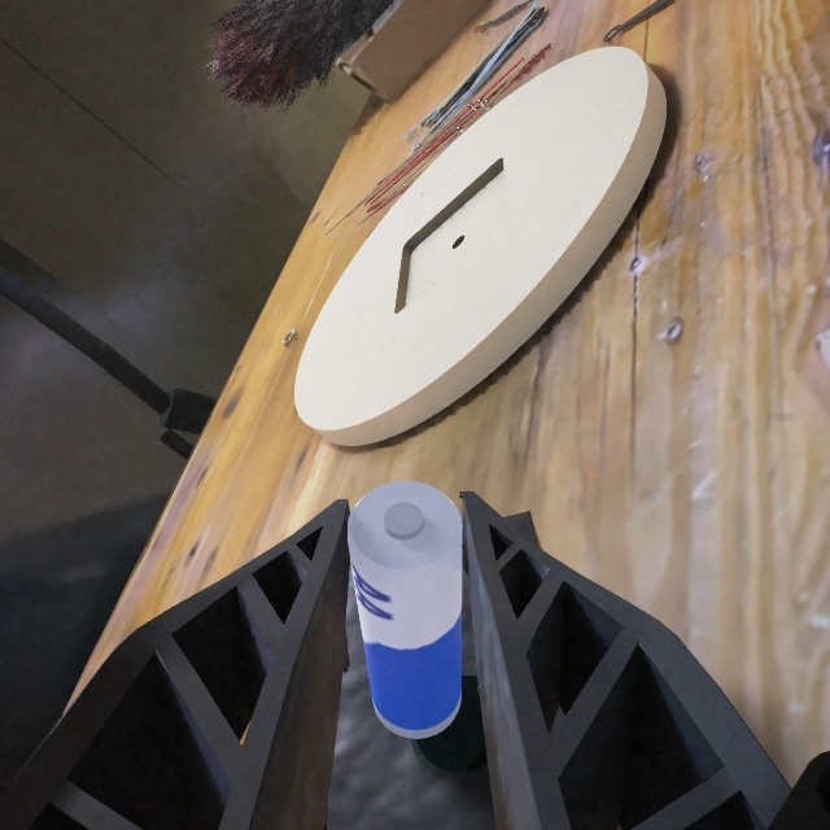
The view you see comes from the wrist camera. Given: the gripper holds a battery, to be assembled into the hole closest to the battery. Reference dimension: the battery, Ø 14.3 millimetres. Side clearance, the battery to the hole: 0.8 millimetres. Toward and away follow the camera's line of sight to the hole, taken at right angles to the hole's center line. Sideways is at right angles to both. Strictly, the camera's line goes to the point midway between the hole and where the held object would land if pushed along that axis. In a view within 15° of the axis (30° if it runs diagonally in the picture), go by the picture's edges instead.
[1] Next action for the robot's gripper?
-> Tilt the battery's back end 12 degrees left and 8 degrees away from the camera, pivoting on its leading end. Shift the battery 4.2 mm right and 6.8 mm toward the camera. Then push it straight in.
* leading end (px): [417, 698]
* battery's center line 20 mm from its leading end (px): [412, 638]
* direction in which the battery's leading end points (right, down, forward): [0.04, 0.67, 0.74]
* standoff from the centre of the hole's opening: 2.2 mm
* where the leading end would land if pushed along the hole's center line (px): [420, 703]
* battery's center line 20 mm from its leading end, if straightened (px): [379, 639]
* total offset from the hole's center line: 8.0 mm
